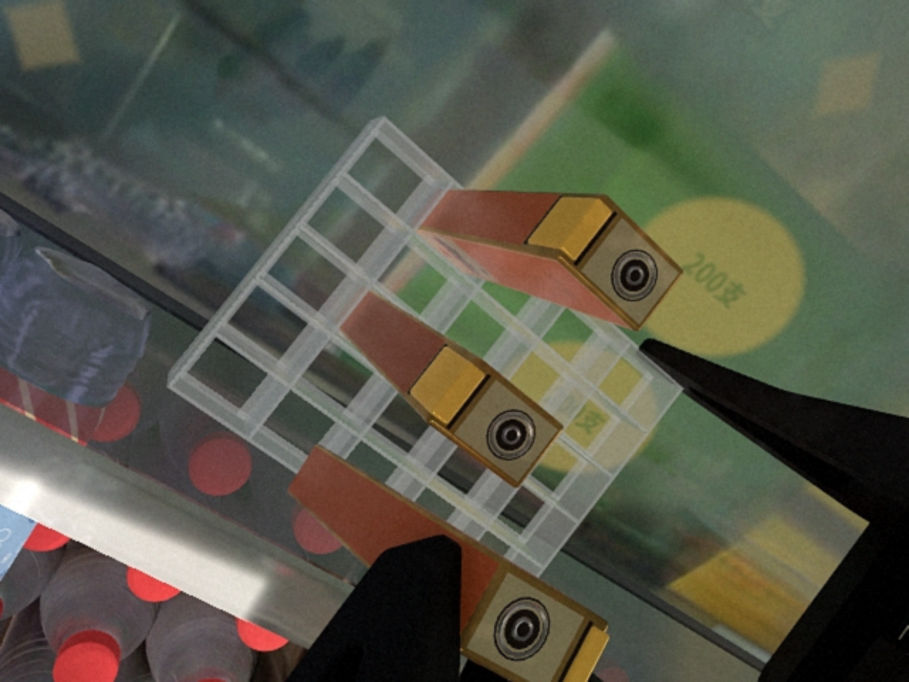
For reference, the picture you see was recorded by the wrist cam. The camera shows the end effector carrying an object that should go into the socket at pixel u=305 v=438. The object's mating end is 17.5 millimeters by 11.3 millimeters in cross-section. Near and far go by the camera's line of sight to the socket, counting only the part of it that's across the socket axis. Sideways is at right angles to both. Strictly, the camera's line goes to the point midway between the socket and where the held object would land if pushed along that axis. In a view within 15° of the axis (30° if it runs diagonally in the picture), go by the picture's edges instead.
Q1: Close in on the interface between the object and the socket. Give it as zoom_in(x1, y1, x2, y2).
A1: zoom_in(60, 322, 420, 682)
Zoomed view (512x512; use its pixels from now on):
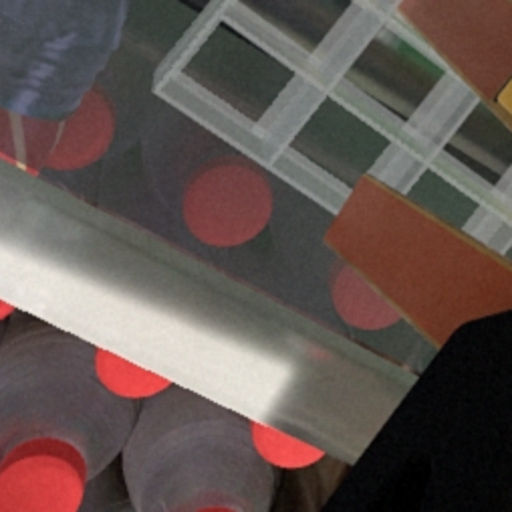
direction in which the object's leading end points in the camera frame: [-0.42, -0.05, 0.91]
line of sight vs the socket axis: 19.1°
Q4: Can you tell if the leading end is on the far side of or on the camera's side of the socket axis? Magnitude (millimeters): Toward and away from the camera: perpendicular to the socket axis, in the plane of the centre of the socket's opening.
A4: far side, 8.3 mm
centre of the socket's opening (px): (349, 165)
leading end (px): (391, 234)
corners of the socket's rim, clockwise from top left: (327, 95), (423, 164), (370, 232), (272, 165)
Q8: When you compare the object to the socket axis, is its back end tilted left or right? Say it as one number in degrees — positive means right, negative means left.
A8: +9.5
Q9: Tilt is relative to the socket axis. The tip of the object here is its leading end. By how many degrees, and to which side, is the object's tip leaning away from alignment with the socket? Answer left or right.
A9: 9.5 degrees, left
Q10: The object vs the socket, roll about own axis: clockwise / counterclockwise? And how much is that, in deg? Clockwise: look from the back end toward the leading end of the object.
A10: counterclockwise, 3.5°
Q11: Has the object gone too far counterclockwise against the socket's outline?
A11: Yes
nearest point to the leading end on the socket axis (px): (359, 189)
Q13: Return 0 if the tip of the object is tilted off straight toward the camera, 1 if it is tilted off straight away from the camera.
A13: 1
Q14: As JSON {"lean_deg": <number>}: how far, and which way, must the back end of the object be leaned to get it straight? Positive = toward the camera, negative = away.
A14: {"lean_deg": -4.7}
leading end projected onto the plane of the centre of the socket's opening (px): (379, 207)
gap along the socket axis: 11.3 mm
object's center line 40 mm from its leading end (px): (492, 309)
